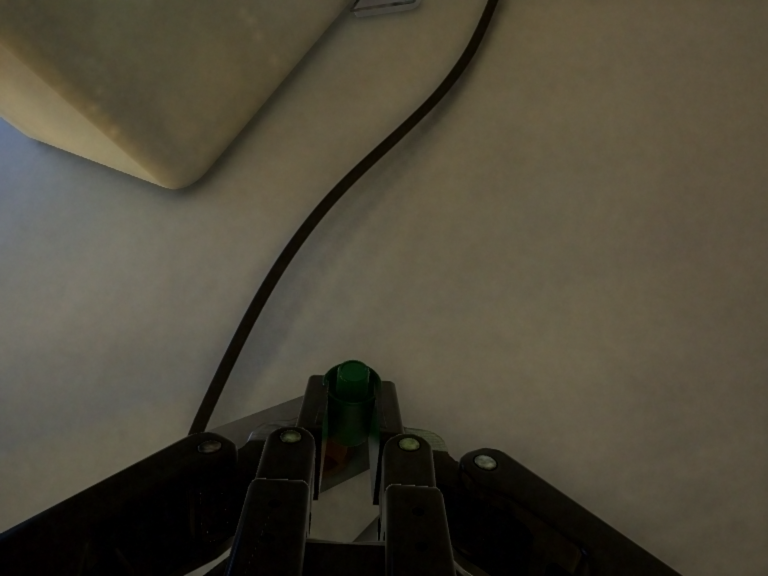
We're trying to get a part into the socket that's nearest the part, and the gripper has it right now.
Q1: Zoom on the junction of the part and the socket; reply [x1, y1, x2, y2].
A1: [200, 290, 440, 530]
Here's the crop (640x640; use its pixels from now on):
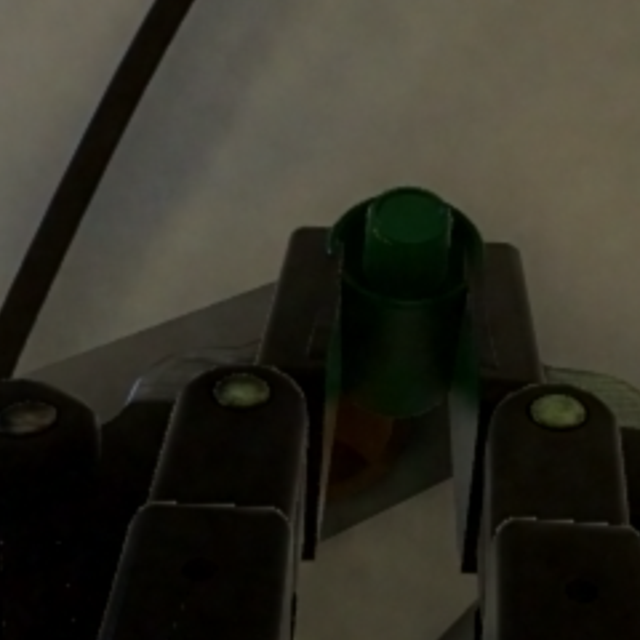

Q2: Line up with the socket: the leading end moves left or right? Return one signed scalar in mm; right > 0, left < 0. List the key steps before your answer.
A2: Leading end at (395, 368), socket at (300, 413)
Gap along the axis ≈ 3.0 mm
Pushed straight in, it lands at (393, 385)
Its miss has a component of 90.3 px right
Scale that way ≈ 7.9 px/mm
Offset = 90.3 / 7.9 = 11.4 mm
Final answer: -11.4

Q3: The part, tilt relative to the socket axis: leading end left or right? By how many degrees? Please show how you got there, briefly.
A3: Leading end at (395, 368)
20 mm back along its center line: (405, 259)
If it were straight, that would be at (407, 250)
The difference has a component of 1.0 px left
At about 8.34 px/mm, that's 1.0 / 8.34 = 0.1 mm
Its back end leans asin(0.1 / 20) = 0° that way
Final answer: 0°

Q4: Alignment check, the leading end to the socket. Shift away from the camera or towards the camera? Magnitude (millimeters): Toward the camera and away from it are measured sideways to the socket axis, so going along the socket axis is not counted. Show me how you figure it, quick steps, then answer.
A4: Leading end at (395, 368), socket at (300, 413)
Gap along the axis ≈ 3.0 mm
Pushed straight in, it lands at (393, 385)
Its miss has a component of 33.0 px away from the camera
Scale that way ≈ 6.07 px/mm
Offset = 33.0 / 6.07 = 5.4 mm
Final answer: 5.4 mm towards

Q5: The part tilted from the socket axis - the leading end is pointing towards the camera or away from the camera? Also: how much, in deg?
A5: 4° away

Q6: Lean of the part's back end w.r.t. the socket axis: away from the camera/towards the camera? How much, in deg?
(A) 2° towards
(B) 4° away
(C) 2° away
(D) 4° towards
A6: D
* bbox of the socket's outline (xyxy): [205, 345, 393, 489]
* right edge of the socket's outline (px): (393, 418)
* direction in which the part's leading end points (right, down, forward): [-0.10, 0.81, 0.57]
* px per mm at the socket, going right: 8.1
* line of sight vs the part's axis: 39°
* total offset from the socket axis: 12.7 mm
